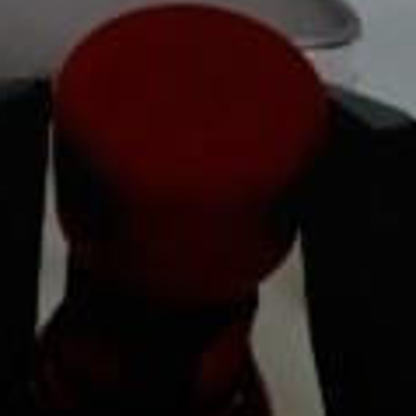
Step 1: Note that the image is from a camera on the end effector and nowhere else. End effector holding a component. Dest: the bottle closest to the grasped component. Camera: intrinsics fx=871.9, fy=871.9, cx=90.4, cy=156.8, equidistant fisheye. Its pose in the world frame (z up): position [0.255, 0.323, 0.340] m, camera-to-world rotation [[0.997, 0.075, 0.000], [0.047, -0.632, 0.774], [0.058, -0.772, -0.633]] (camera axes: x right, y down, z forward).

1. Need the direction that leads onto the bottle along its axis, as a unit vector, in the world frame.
[0.00, 0.00, -1.00]

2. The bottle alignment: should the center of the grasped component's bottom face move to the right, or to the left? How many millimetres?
0.6 mm left

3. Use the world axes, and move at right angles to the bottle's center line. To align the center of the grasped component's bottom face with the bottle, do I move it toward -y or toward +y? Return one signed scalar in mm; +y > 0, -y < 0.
-5.9

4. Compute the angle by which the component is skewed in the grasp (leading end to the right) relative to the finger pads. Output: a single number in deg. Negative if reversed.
-1

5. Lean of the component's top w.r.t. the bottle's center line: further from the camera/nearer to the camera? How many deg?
11 deg nearer

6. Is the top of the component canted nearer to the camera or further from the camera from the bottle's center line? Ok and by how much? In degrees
11 deg nearer

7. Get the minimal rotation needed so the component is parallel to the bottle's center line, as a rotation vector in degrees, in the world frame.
[-10, 2, 0]

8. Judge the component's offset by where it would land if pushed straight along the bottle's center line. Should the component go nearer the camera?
Yes

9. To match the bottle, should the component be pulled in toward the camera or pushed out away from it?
Pulled in
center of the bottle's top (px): (163, 266)
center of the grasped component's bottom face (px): (178, 200)
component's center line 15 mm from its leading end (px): (190, 117)
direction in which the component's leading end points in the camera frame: [-0.01, 0.65, 0.76]
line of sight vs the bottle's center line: 44 deg
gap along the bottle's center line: 5.7 mm
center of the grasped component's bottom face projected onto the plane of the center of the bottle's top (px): (173, 233)
